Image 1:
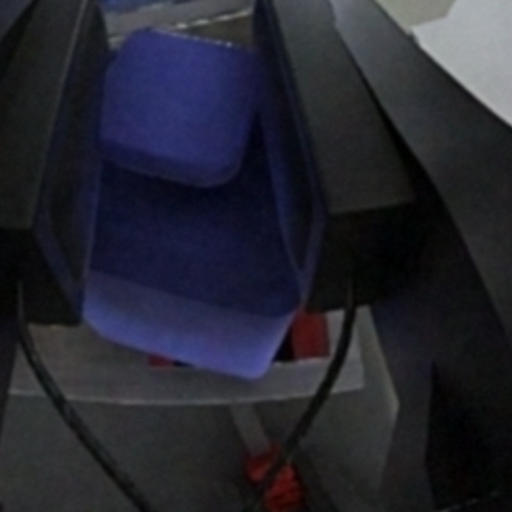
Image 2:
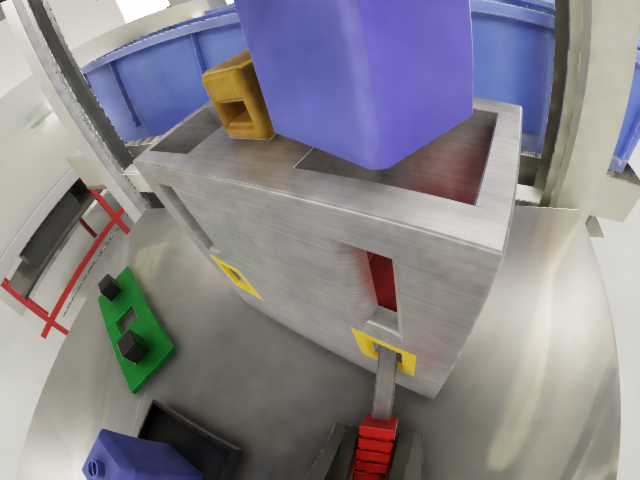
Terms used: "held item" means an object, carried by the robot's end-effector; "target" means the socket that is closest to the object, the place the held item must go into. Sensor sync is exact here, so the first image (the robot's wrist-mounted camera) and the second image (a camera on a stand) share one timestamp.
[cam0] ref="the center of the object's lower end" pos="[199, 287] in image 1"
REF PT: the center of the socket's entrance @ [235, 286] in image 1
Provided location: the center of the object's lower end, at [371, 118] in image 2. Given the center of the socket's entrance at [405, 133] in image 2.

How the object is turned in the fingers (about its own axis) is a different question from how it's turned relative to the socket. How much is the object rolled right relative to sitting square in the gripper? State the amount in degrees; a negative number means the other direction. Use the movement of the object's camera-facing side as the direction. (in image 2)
-19
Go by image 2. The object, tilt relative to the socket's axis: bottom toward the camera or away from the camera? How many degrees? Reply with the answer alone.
toward, 5°
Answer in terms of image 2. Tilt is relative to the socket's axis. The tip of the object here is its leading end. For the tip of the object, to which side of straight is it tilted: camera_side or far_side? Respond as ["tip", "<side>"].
["tip", "camera_side"]
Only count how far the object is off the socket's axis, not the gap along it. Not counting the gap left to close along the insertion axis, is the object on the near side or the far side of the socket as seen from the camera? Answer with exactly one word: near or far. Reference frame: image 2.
far
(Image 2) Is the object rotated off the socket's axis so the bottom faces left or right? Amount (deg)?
left, 3°
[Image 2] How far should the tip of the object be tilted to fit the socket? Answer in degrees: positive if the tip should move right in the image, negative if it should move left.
+3°
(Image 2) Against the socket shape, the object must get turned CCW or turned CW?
CCW
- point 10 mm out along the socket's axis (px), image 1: [236, 278]
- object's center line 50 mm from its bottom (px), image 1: [189, 209]
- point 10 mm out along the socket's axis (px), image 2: [402, 101]
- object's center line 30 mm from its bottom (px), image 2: [354, 14]
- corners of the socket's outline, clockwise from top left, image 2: [293, 167], [366, 98], [497, 112], [474, 204]
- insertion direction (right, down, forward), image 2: [0.26, 0.64, 0.72]
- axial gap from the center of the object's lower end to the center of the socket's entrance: 4.3 mm
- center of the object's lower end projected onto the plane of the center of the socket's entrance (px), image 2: [374, 131]
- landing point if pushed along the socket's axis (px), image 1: [200, 291]
